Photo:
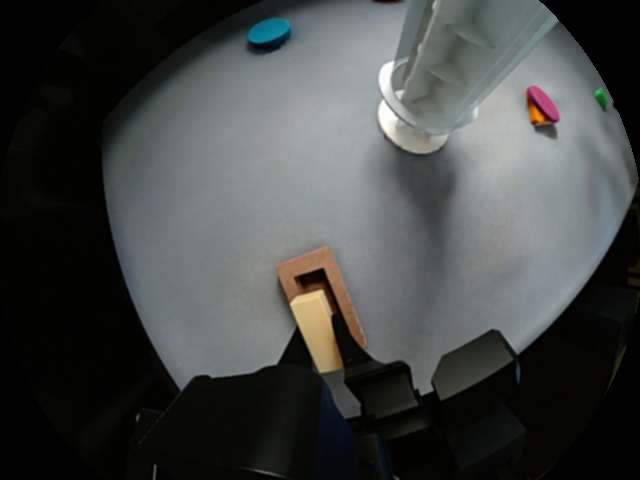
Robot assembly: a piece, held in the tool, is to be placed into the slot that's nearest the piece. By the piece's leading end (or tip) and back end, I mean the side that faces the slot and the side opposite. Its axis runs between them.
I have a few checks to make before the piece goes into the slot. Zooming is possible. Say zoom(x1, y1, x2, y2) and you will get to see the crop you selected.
zoom(210, 200, 400, 390)
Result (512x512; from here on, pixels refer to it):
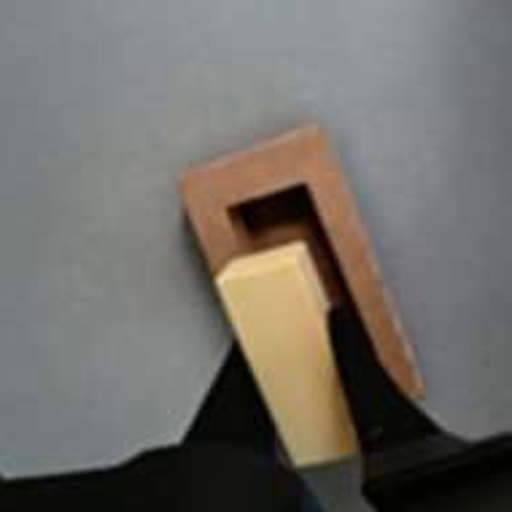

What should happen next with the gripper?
Shift the piece 4.0 mm to the left and 12.3 mm toward the viewer. Then push it straight in.

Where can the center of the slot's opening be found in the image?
(304, 290)

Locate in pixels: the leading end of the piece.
(304, 342)

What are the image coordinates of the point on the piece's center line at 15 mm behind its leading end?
(299, 362)

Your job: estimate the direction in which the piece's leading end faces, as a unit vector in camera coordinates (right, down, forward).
[0.10, 0.02, 0.99]

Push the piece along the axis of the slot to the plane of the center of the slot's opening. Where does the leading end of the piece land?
(307, 330)

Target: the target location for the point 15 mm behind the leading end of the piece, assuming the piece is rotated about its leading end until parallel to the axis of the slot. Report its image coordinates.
(299, 364)
